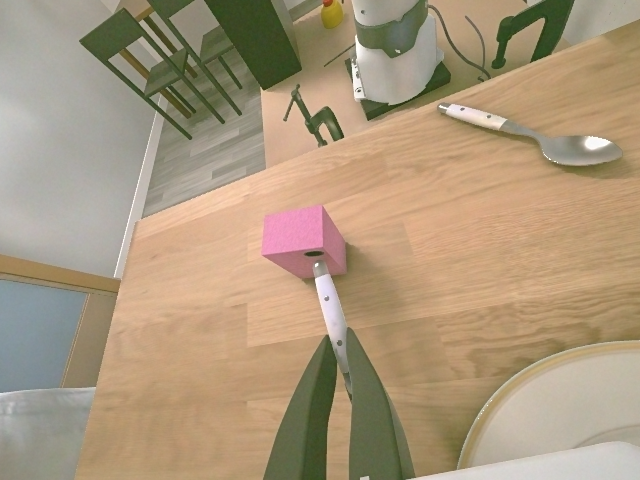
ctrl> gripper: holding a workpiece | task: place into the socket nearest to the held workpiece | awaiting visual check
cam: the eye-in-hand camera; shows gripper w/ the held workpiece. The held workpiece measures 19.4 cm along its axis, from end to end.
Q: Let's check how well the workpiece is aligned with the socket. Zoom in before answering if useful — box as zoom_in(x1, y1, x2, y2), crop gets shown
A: zoom_in(250, 230, 350, 330)
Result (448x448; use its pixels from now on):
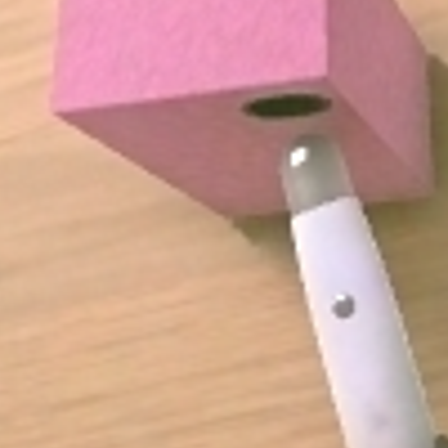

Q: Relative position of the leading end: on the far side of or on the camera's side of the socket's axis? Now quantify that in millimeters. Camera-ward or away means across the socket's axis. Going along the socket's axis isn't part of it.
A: Hard to tell from this view: probably between 5.0 mm to the camera's side and 6.0 mm to the far side. A closer look or another angle would help.

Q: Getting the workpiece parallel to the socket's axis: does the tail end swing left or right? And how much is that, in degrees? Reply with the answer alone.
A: 15° left

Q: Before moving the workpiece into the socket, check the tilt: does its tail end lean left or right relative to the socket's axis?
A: right

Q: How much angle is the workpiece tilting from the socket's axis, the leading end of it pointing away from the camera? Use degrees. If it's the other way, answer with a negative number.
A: 1

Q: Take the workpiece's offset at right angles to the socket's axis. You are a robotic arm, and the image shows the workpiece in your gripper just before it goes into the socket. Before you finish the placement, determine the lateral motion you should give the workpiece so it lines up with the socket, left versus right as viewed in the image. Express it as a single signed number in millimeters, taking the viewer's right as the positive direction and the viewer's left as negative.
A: -3.0 mm
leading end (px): (302,135)
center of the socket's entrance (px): (286,107)
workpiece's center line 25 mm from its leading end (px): (340,262)
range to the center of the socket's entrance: 20.6 cm
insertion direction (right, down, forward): [-0.01, -0.92, 0.40]
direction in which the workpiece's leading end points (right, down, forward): [-0.27, -0.87, 0.41]
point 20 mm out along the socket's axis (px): (286,210)
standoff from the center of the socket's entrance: 5.0 mm
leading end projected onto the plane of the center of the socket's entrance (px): (302,110)
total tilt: 15°
